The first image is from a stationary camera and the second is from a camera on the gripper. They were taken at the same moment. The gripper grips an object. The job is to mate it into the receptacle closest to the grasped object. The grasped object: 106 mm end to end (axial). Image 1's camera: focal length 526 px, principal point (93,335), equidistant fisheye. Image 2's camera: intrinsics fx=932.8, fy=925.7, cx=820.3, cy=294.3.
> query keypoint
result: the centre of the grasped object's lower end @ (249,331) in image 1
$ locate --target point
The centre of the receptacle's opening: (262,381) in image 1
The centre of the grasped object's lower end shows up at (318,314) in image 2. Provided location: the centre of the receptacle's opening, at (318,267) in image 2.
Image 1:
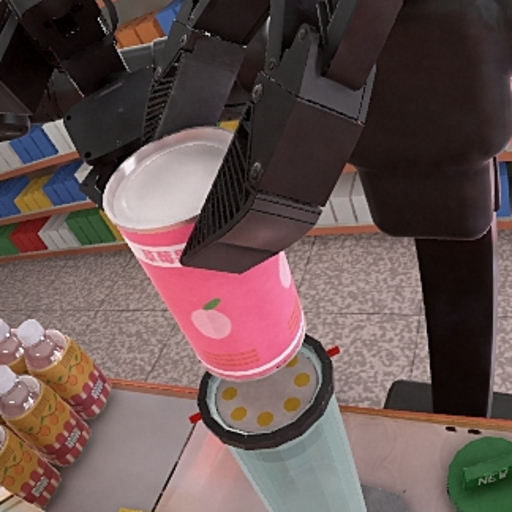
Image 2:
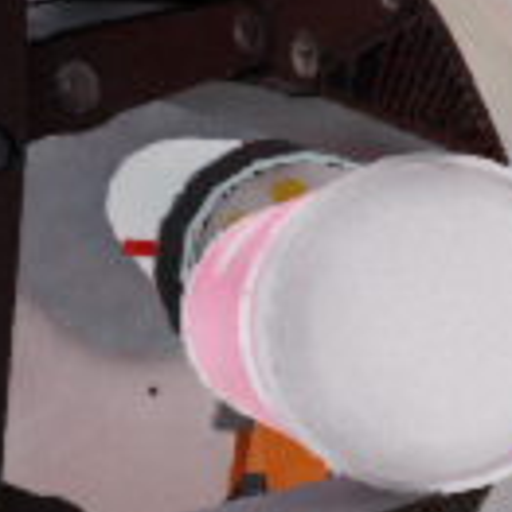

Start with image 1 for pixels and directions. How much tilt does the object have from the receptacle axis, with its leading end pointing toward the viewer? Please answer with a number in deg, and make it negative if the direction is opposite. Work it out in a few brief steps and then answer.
If it were straight, the object would be seen about 47° from end-on
It's seen about 39° from end-on
Its tail end leans 47 - 39 = 8° toward the viewer, so its leading end points away from the viewer
=> -8
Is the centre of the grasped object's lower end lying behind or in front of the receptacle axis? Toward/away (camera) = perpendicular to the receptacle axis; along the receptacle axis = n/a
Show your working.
Image 1: leading end at (249,331), receptacle at (262,381)
Image 2: leading end at (318,314), receptacle at (318,267)
Let g be the gap along the axis, d the offset away from image 1's camera, and s the offset to the right in image 1
s ≈ 5.1 mm
In image 1 it looks 26.7 mm out along the axis: 0.66 g + 0.75 d - 0.01 s = 26.7
In image 2 it looks 11.4 mm across the axis (down is positive): 0.93 d + 0.38 s = 11.4
Solving: g = 29.0 mm, d = 10.2 mm
=> behind
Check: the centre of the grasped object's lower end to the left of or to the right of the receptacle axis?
right
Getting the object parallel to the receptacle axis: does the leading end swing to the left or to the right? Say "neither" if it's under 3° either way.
neither
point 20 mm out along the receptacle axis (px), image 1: (251,358)
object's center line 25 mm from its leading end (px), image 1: (235,301)
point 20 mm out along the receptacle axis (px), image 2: (335,275)
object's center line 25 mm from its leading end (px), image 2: (341,316)
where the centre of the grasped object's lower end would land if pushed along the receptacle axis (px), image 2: (294,299)
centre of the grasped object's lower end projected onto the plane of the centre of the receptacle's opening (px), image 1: (265,365)
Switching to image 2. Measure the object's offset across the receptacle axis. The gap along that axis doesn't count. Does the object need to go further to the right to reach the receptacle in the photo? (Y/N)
Y
